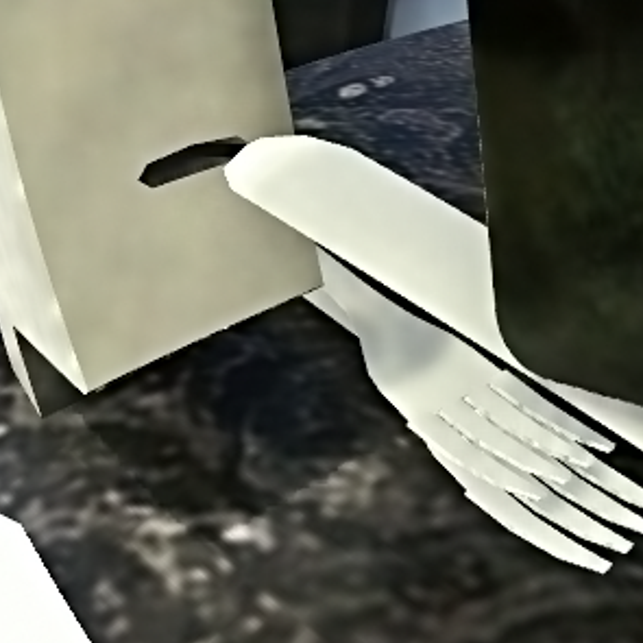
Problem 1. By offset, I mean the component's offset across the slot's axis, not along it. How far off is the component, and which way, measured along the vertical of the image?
1.5 mm toward the top

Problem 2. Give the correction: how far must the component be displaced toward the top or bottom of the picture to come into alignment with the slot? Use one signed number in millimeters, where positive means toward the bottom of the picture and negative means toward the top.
+1.5 mm

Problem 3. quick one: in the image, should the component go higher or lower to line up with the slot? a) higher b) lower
b

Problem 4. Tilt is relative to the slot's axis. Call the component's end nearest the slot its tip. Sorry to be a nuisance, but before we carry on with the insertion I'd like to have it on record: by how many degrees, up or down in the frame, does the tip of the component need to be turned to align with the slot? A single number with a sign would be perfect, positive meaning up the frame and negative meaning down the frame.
-17°

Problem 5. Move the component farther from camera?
Yes

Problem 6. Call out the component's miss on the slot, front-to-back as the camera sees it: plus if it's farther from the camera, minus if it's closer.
-3.5 mm

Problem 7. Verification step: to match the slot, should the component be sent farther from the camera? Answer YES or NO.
YES

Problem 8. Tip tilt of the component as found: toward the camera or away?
As found, the tip is tilted 11° toward the camera.
